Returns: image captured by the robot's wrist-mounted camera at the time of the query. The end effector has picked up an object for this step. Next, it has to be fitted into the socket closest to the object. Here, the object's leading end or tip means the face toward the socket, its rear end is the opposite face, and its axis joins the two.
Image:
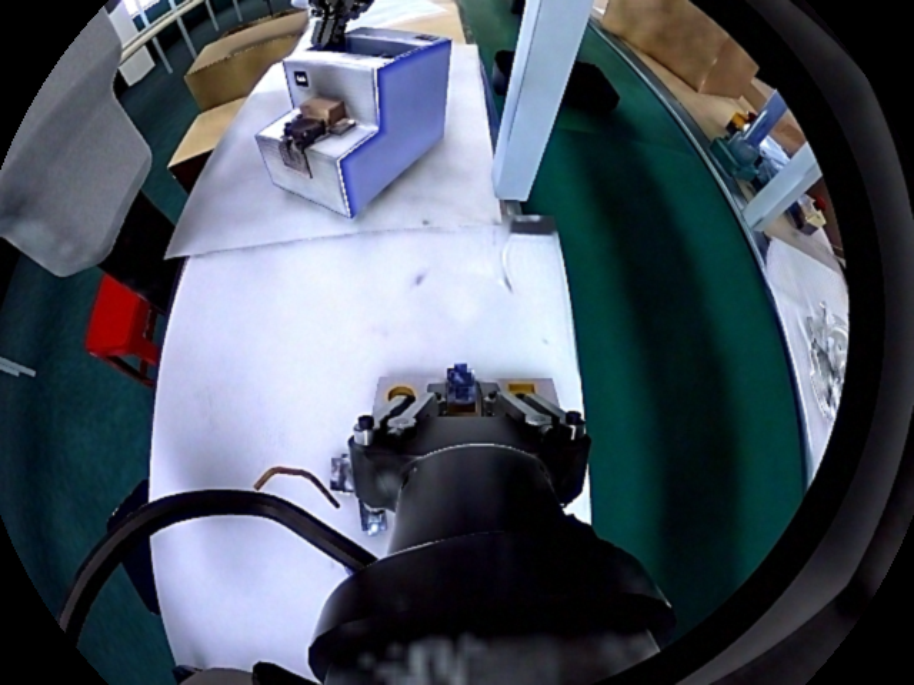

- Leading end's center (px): [460, 390]
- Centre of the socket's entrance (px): [462, 397]
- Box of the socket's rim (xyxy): [449, 383, 476, 412]
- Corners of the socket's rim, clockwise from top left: [449, 383], [475, 384], [476, 412], [449, 411]
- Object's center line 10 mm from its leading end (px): [461, 380]
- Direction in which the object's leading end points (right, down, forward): [-0.03, 0.75, 0.66]
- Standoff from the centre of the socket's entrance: 13.6 mm
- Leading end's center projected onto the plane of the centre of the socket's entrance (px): [460, 402]

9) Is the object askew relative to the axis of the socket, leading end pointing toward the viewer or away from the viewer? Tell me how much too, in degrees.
0°
